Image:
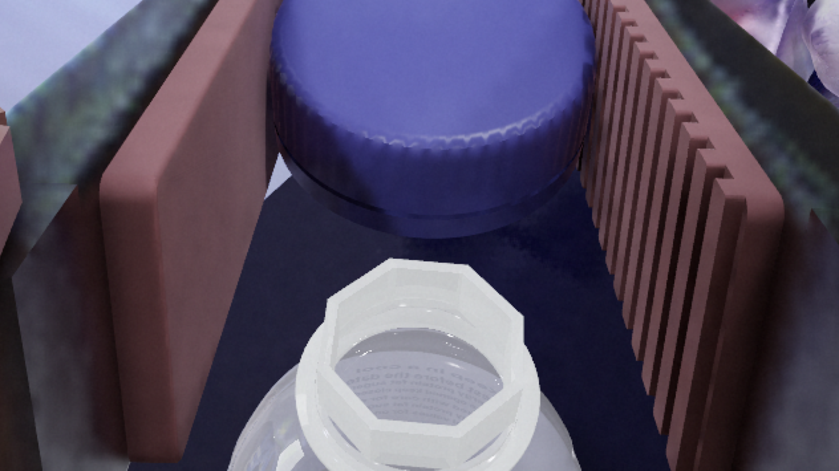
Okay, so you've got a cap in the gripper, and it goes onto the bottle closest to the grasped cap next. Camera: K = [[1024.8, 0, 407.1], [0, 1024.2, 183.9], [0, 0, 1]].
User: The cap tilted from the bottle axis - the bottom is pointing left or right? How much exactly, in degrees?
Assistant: right, 1°
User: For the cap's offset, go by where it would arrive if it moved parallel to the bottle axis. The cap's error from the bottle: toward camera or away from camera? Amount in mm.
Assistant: Away from camera, 6.9 mm.
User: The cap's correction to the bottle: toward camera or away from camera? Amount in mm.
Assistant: Toward camera, 6.9 mm.
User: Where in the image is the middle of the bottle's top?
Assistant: [422, 342]
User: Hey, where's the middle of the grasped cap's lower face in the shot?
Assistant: [429, 117]
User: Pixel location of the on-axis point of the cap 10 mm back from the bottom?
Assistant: [433, 42]
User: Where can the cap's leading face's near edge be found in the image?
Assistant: [416, 238]
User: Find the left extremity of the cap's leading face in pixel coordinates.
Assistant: [276, 105]
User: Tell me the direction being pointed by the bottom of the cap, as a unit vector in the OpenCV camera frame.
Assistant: [-0.02, 0.66, 0.75]
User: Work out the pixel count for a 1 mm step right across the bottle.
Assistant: 8.3
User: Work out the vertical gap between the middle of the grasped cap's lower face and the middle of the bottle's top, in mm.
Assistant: 31.2 mm
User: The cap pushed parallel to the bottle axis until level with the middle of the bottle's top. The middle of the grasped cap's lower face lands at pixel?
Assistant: [413, 293]
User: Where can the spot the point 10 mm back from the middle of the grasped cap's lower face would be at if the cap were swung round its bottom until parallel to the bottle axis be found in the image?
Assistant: [435, 43]
